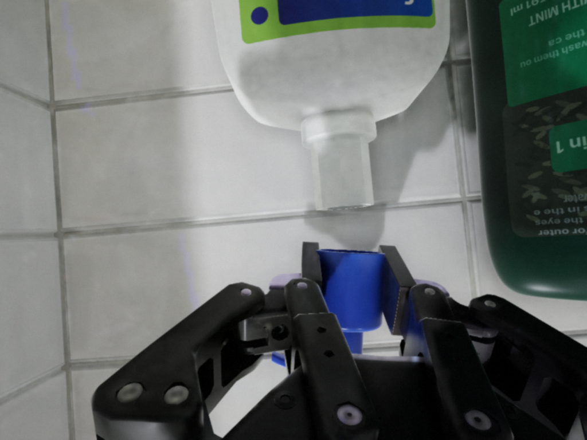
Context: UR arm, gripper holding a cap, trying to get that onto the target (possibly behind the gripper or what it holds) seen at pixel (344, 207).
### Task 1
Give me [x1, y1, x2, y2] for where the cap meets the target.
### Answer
[200, 190, 410, 400]
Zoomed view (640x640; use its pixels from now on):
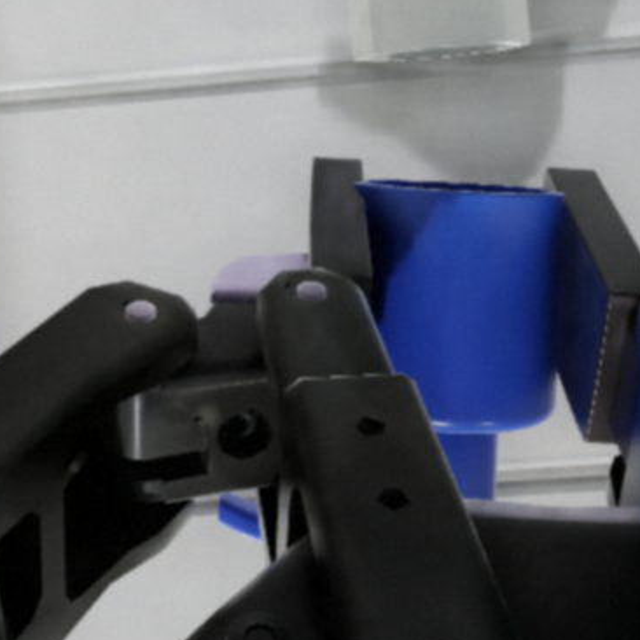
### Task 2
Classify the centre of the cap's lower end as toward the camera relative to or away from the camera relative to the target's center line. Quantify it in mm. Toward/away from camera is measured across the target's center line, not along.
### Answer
Unclear from this view: probably between 5 mm toward and 11 mm away. I'd look again from closer, or from another side.
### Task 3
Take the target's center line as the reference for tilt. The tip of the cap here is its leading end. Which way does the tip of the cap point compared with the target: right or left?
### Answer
Right
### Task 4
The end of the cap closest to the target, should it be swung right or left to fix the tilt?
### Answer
It should be swung left.
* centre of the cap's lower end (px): (456, 186)
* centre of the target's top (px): (441, 52)
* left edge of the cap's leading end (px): (348, 180)
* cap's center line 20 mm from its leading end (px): (451, 328)
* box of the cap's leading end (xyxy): [350, 179, 565, 194]
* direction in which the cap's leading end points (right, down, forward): [0.05, -1.00, 0.03]
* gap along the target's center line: 19 mm
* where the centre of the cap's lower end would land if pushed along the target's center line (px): (444, 51)
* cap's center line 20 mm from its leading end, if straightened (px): (469, 328)
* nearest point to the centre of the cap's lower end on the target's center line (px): (453, 186)
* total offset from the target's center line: 1 mm
